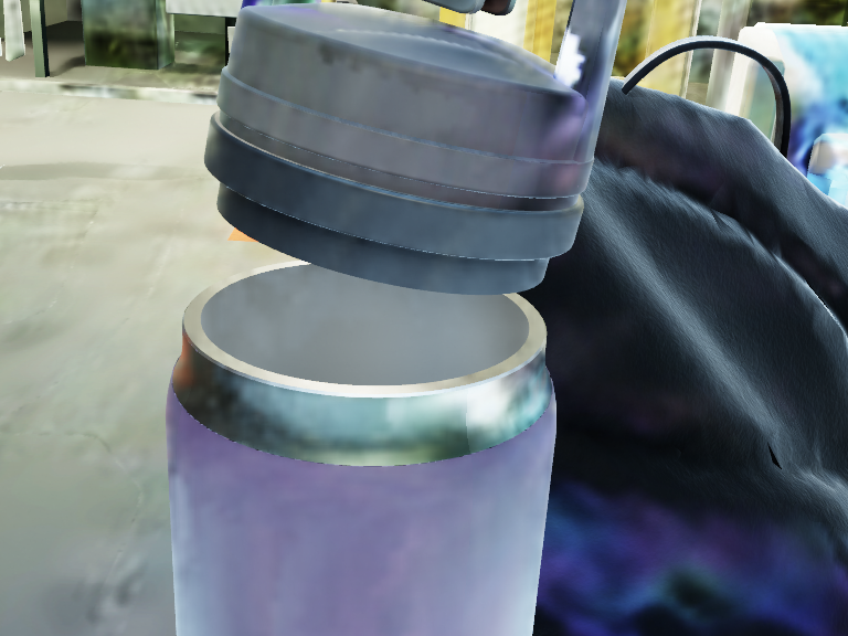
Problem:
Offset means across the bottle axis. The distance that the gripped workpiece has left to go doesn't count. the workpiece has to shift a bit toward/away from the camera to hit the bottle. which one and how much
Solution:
toward, 1.0 mm
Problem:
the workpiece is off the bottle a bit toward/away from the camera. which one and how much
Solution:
away, 1.0 mm
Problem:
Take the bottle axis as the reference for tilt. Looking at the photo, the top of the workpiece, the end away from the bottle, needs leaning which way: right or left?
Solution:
left
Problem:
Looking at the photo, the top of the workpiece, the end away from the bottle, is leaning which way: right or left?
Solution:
right
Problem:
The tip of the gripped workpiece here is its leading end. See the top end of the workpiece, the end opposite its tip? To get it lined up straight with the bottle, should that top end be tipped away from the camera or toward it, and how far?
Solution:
Toward the camera, 2 degrees.
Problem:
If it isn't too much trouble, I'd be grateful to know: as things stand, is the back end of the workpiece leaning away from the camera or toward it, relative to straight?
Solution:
Away
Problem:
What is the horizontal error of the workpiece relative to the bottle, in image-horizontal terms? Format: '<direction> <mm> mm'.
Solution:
right 2.9 mm
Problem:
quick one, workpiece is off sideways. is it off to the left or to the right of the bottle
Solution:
to the right
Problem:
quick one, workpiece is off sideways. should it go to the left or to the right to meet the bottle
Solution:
to the left
